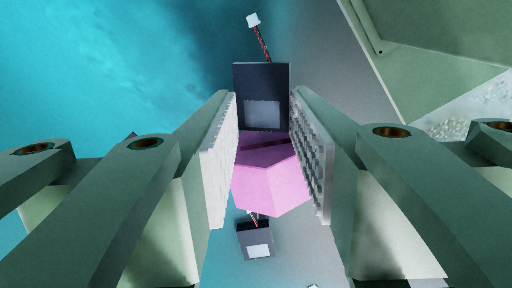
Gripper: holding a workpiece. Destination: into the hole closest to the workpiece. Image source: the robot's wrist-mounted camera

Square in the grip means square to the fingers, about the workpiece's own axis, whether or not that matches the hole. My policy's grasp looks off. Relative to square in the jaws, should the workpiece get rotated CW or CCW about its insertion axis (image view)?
CCW

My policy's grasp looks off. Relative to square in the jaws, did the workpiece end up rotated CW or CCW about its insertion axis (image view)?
CW

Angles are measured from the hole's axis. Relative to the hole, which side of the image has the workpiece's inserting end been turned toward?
Left

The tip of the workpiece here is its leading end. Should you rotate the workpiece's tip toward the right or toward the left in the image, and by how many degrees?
Toward the right, 9°

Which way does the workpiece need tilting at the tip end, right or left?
Right

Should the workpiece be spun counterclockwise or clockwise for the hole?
Counterclockwise
